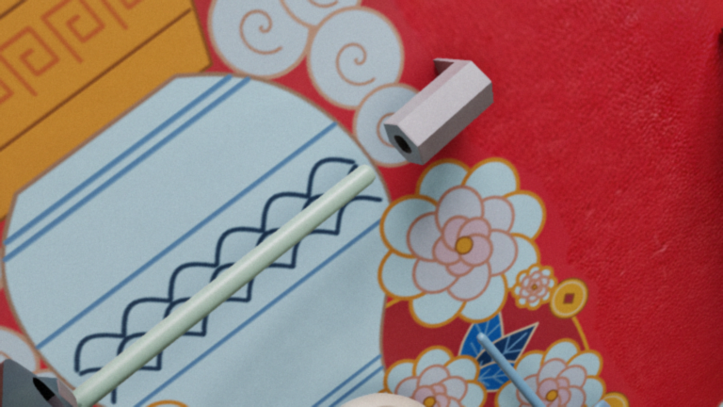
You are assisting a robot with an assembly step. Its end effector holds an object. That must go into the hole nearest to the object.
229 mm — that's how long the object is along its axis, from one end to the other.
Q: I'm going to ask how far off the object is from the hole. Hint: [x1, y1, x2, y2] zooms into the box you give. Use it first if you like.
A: [310, 110, 440, 240]
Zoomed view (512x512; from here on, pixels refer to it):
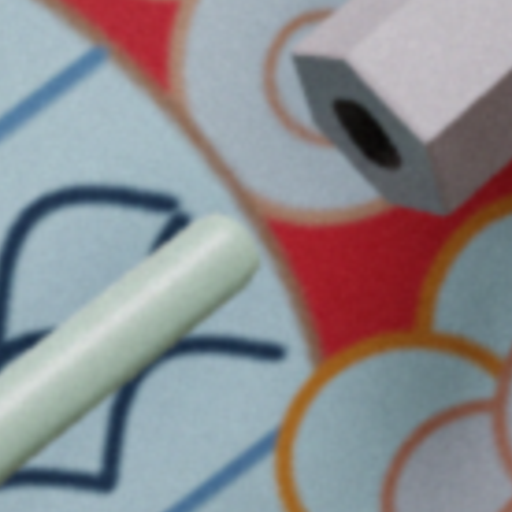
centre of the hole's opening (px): [367, 134]
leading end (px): [243, 235]
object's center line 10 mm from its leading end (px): [146, 312]
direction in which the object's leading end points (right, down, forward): [0.74, -0.60, 0.32]
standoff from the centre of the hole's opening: 12.9 mm
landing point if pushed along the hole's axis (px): [363, 130]
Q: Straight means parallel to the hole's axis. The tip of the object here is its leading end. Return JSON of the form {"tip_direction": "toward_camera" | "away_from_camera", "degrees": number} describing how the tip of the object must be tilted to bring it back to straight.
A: {"tip_direction": "toward_camera", "degrees": 6.4}
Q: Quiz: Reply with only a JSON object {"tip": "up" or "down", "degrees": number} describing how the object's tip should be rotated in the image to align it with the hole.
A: {"tip": "up", "degrees": 2.5}
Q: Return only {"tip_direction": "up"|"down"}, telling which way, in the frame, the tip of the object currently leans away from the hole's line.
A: {"tip_direction": "down"}
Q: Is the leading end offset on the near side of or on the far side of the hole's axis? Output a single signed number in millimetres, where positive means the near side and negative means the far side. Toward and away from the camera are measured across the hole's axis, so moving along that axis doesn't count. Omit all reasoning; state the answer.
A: -0.1
